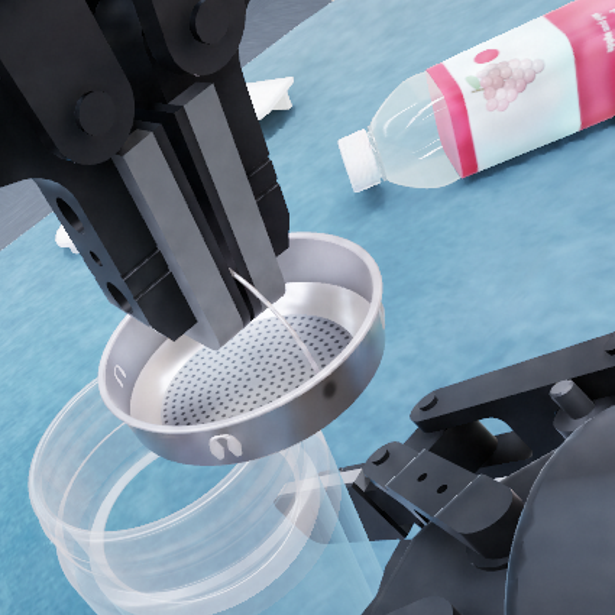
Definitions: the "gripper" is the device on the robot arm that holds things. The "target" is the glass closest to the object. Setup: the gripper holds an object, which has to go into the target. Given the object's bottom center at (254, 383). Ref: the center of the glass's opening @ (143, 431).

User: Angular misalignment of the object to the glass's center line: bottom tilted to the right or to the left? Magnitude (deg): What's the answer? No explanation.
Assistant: 1 deg left

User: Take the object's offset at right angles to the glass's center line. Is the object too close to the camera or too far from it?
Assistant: Too close
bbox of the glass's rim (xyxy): [38, 347, 263, 529]
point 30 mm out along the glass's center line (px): (79, 331)
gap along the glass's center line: 13 mm
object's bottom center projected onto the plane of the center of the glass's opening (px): (277, 430)
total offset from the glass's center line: 32 mm
